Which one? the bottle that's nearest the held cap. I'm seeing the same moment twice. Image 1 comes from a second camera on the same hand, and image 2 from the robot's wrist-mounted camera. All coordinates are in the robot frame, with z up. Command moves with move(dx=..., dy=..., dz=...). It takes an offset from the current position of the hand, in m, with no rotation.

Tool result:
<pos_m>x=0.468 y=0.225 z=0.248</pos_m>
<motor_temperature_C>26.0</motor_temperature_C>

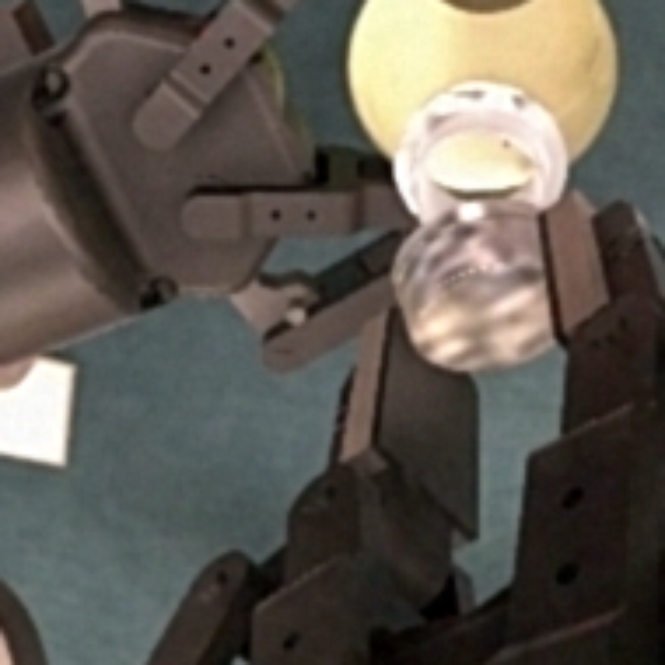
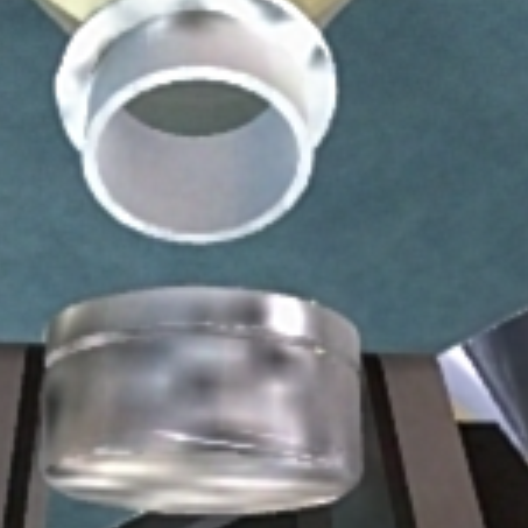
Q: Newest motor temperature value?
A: 26.0 C
